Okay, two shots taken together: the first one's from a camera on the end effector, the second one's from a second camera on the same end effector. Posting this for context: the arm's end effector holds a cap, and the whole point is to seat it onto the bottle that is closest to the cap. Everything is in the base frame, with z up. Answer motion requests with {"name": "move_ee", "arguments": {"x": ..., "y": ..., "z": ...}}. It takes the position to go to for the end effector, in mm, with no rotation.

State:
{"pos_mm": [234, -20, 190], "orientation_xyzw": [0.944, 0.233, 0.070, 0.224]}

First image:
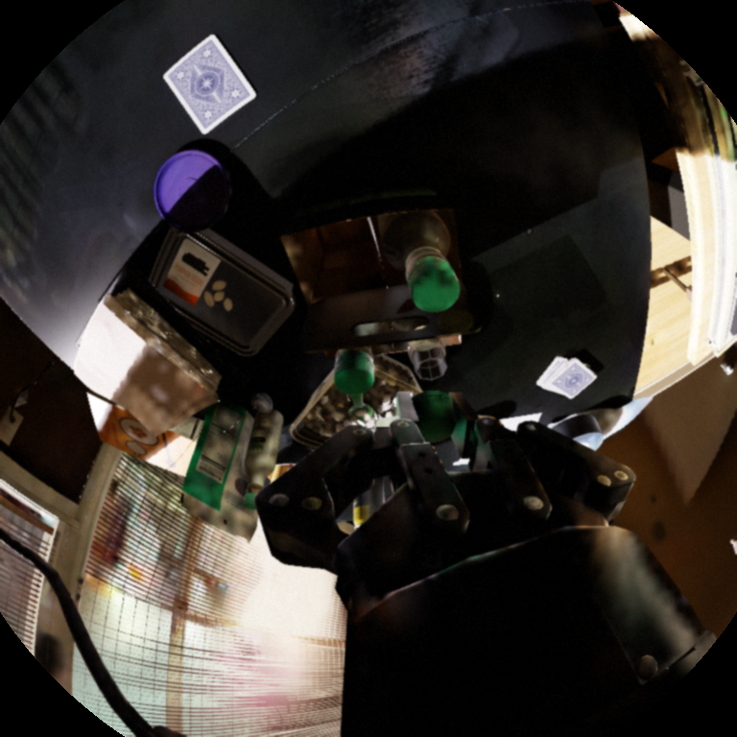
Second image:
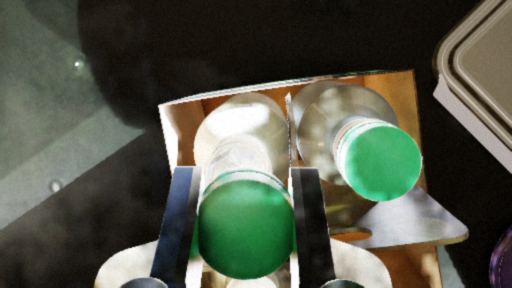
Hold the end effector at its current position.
{"name": "move_ee", "arguments": {"x": 234, "y": -20, "z": 190}}
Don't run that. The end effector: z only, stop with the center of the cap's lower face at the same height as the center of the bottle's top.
{"name": "move_ee", "arguments": {"x": 234, "y": -20, "z": 162}}
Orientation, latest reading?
[0.944, 0.233, 0.070, 0.224]
